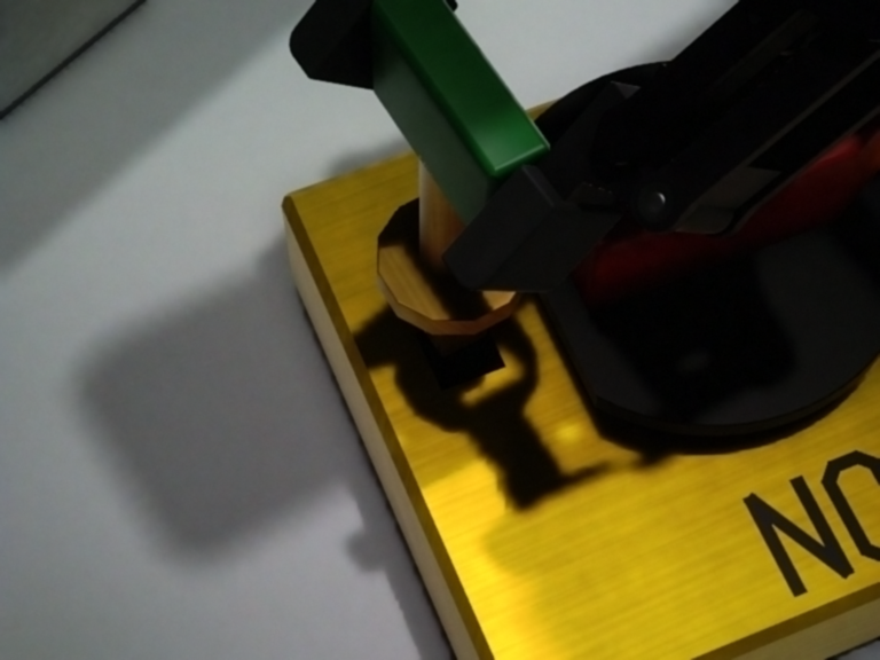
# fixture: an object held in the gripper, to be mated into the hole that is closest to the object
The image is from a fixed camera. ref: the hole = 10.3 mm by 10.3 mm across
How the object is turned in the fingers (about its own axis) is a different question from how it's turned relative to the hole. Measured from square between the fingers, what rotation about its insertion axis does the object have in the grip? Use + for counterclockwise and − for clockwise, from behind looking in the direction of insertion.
-2°

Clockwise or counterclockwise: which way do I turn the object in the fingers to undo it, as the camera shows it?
counterclockwise

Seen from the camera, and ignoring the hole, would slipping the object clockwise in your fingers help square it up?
No

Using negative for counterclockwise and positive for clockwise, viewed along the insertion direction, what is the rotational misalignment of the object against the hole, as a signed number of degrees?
-8°

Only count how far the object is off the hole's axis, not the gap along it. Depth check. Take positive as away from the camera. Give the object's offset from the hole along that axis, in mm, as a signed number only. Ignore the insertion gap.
+2.8

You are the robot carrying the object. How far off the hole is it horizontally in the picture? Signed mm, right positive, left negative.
-1.6 mm

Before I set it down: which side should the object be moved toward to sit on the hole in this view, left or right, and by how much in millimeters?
Right, 1.6 millimeters

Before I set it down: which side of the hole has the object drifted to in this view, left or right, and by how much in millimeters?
Left, 1.6 millimeters
